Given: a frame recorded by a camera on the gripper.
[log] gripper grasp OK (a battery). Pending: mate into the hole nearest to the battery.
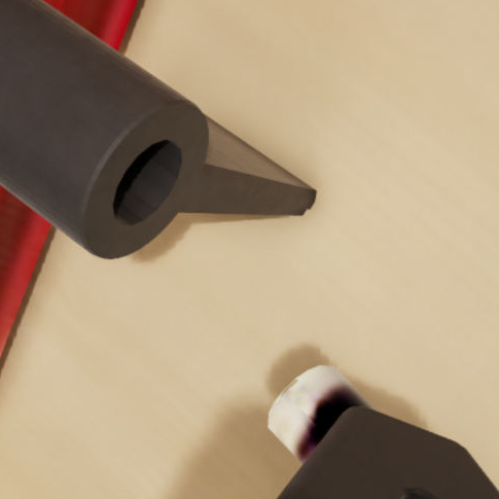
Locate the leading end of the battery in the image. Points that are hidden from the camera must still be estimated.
x=294, y=390
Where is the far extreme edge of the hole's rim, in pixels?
x=166, y=198
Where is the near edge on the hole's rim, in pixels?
x=128, y=167
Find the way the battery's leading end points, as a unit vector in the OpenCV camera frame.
[-0.62, -0.68, 0.39]
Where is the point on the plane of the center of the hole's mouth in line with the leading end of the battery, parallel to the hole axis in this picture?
x=103, y=246
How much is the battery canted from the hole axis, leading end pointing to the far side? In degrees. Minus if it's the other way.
3
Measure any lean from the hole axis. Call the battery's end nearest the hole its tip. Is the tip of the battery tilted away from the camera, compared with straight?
Yes
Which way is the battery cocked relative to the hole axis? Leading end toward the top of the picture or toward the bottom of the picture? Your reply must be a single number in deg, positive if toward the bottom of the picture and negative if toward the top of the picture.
-8
